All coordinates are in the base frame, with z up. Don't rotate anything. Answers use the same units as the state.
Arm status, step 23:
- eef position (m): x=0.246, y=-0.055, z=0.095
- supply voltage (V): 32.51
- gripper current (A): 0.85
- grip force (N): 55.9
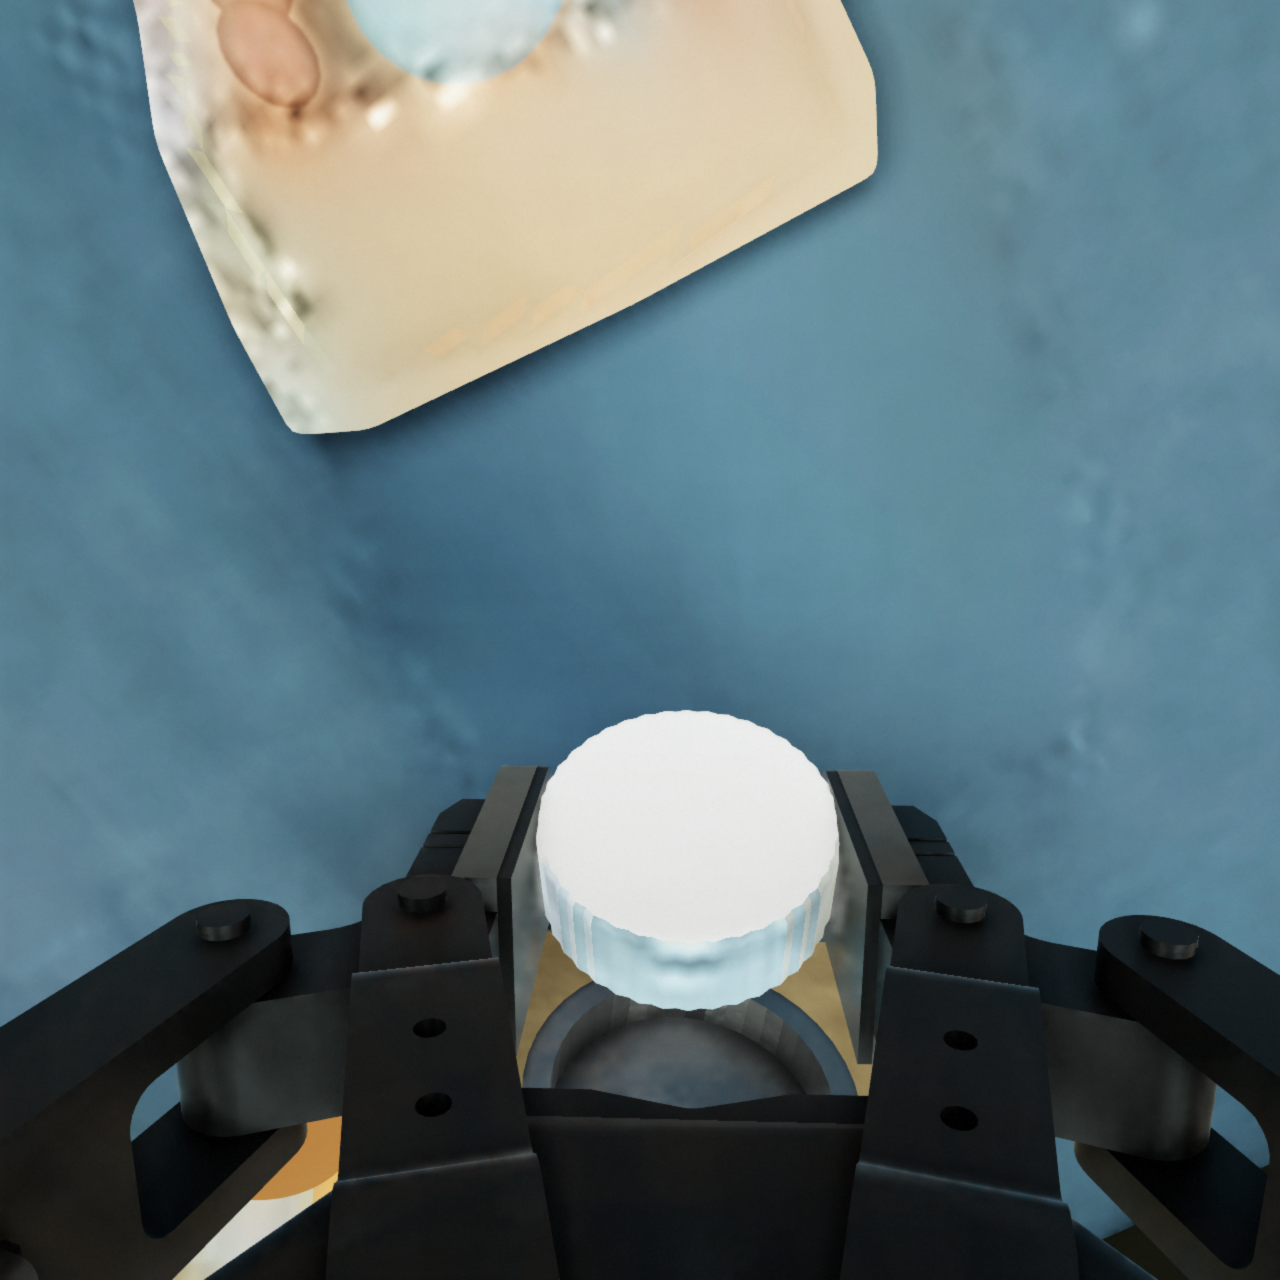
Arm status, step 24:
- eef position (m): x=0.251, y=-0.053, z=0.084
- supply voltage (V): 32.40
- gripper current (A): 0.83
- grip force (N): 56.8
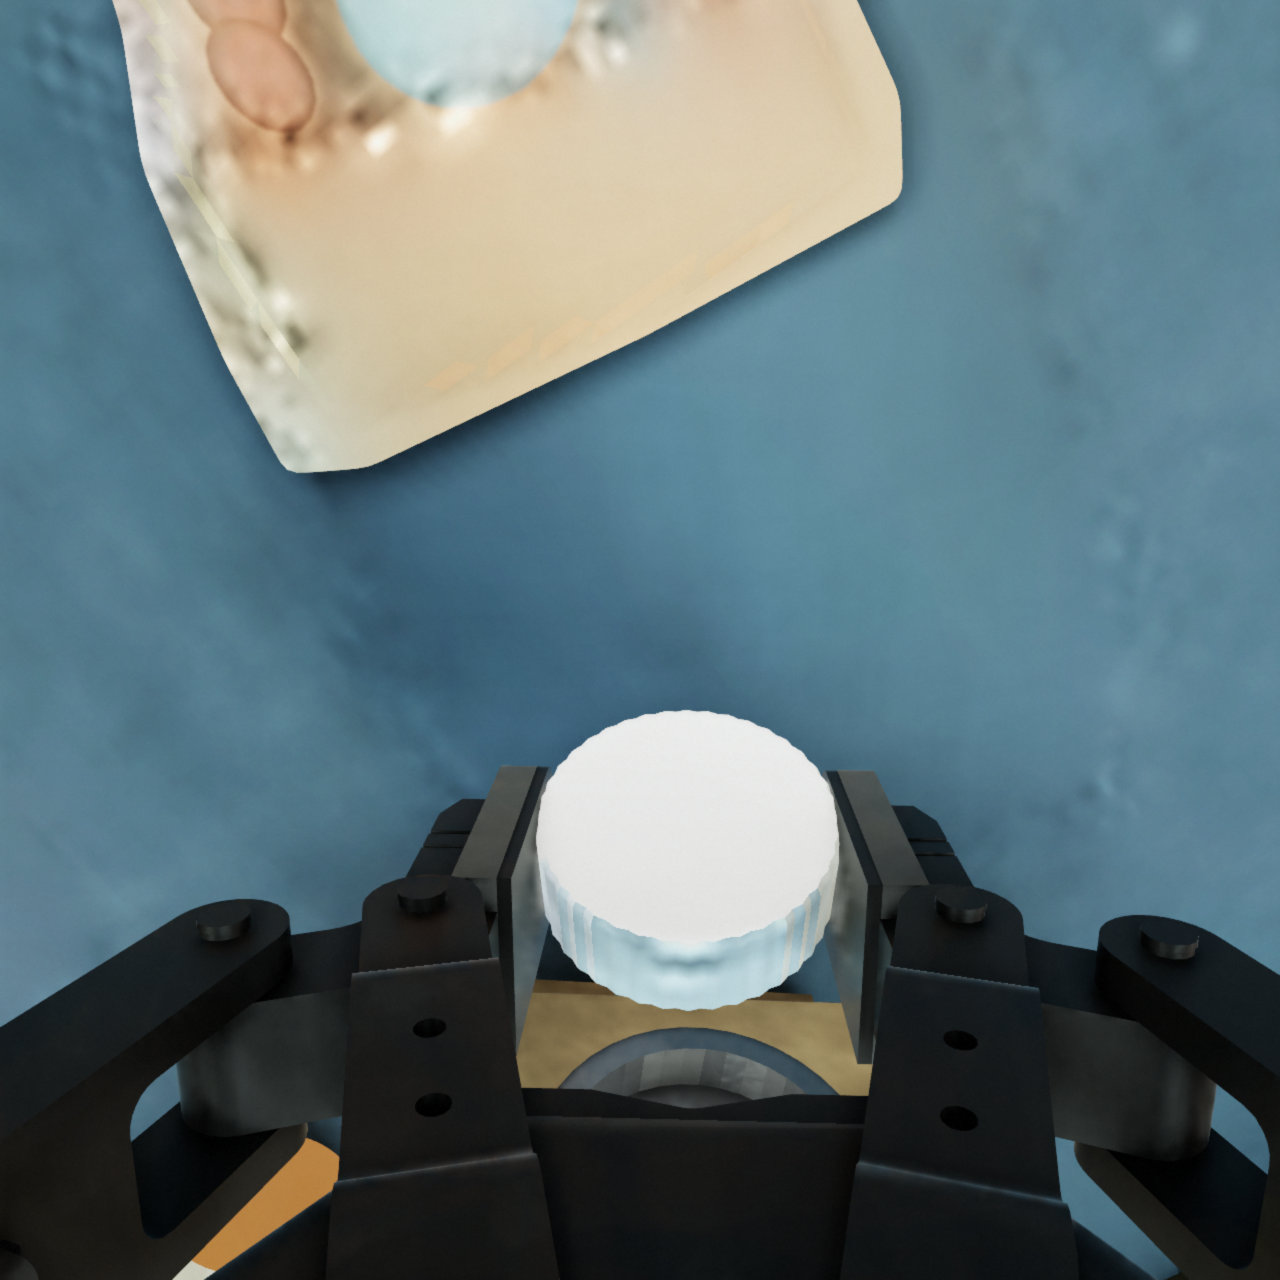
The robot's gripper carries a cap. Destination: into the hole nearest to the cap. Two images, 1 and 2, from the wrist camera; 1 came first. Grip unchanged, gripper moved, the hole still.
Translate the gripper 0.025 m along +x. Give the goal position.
x=0.276, y=-0.053, z=0.084
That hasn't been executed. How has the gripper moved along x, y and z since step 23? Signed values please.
x=0.005, y=0.002, z=-0.011
